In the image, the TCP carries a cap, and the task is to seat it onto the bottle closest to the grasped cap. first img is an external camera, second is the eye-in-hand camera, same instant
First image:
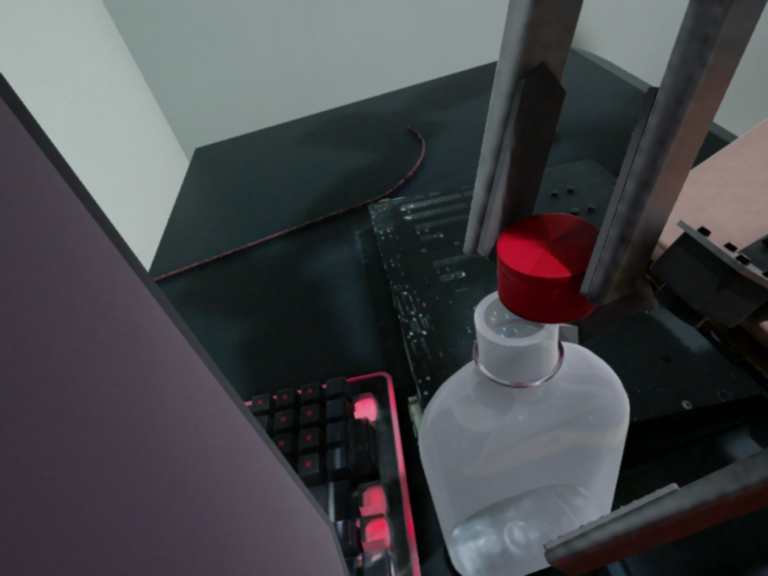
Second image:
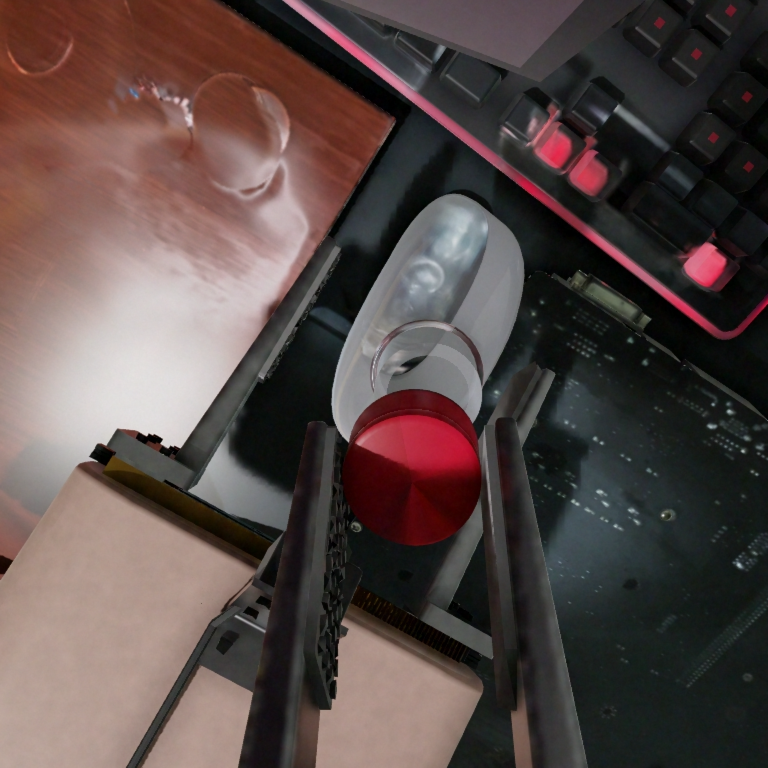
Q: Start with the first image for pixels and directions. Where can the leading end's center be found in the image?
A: (548, 287)
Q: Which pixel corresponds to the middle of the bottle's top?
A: (515, 315)
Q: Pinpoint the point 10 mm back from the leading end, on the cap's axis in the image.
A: (549, 262)
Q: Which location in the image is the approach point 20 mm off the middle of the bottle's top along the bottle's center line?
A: (512, 265)
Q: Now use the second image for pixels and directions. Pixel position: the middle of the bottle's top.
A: (427, 395)
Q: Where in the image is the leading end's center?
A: (414, 451)
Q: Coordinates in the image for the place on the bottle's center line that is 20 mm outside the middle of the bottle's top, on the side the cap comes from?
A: (429, 423)
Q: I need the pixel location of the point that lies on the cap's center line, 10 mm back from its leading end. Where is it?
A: (413, 468)
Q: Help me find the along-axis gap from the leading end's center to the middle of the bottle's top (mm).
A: 3.3
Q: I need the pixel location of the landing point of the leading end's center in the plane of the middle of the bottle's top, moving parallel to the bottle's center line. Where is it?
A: (414, 446)
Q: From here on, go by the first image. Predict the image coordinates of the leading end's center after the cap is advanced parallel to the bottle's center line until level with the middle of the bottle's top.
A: (548, 295)
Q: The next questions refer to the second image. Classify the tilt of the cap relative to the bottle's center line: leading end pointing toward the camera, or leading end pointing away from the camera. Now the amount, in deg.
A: 0.0 degrees
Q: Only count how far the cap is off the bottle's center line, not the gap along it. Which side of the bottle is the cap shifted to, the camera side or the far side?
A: The far side, 12.6 mm.
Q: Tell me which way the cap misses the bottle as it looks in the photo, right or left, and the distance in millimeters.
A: Left, 3.4 millimeters
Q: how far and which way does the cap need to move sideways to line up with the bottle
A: 3.4 mm right
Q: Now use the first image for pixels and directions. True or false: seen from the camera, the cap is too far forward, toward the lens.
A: False
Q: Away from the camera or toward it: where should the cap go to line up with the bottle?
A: Toward it
